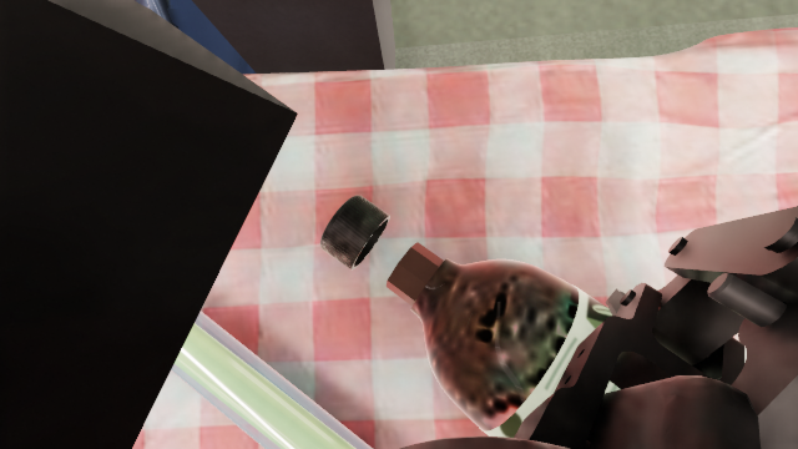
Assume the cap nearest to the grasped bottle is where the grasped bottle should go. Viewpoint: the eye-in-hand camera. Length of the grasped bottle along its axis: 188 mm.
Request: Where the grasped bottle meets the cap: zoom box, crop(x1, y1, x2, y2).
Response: crop(330, 180, 580, 430)
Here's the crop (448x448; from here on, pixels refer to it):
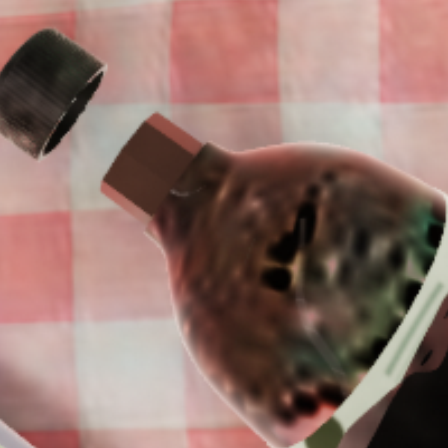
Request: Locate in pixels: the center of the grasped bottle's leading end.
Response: (128, 151)
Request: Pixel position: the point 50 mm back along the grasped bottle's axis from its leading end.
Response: (308, 281)
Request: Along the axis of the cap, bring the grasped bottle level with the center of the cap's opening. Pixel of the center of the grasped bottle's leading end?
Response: (74, 113)
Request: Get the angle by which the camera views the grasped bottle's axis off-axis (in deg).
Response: 82°
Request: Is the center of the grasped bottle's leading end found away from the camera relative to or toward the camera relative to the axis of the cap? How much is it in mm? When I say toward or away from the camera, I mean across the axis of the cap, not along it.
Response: Unclear from this view: probably between 11.0 mm toward and 7.0 mm away. I'd look again from closer, or from another side.
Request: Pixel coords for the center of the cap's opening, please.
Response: (73, 113)
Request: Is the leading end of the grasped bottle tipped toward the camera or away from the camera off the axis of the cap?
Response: Away
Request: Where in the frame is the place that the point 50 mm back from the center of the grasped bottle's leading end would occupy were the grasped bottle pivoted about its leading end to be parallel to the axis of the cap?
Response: (305, 274)
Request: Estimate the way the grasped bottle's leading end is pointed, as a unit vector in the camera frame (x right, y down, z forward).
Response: [-0.80, -0.56, 0.21]
